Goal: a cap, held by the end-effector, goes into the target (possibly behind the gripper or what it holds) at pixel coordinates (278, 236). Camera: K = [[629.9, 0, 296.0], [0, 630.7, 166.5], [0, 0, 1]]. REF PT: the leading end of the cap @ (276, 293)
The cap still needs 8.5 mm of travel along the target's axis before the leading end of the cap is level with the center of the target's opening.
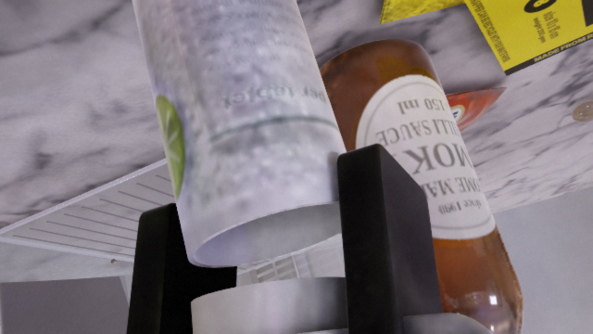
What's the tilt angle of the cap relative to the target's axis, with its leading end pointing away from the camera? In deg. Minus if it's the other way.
-1

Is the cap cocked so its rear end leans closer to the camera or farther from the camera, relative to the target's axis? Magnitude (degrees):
farther, 1 degree

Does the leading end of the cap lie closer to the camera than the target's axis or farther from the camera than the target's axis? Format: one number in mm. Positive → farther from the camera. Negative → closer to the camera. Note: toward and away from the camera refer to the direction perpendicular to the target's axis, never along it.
2.2

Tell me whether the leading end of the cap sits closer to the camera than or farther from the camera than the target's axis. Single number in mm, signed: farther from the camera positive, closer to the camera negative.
2.2

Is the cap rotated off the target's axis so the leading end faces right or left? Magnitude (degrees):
right, 8 degrees

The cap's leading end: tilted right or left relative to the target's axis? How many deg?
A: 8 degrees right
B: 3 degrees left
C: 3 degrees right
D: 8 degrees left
A
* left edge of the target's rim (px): (194, 259)
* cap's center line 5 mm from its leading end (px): (280, 325)
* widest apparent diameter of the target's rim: 173 px
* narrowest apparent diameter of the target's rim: 42 px
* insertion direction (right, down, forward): [-0.26, -0.90, 0.34]
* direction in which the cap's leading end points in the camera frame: [-0.13, -0.94, 0.32]
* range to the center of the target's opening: 10.3 cm
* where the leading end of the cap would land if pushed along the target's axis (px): (263, 244)
